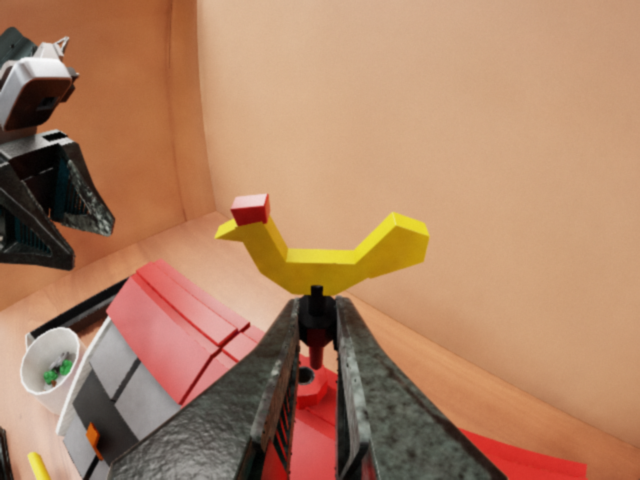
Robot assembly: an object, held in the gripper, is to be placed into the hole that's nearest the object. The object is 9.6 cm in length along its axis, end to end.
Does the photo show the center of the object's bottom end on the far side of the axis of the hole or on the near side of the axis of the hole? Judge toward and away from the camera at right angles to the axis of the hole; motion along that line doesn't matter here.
Far side

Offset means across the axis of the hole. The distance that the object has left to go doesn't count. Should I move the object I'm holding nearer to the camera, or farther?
I should move it nearer.

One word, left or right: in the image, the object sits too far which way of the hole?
right

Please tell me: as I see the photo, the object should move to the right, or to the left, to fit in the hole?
To the left

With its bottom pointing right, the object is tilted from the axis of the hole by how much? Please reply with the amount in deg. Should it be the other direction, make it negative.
0.4

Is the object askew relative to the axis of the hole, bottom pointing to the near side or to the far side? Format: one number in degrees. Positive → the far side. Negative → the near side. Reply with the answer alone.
11.0

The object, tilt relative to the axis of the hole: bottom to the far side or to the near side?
Far side
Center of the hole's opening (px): (303, 375)
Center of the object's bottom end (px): (316, 368)
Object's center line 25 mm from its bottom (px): (316, 347)
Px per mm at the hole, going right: 2.1
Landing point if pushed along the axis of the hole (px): (316, 371)
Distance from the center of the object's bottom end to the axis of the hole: 6.4 mm
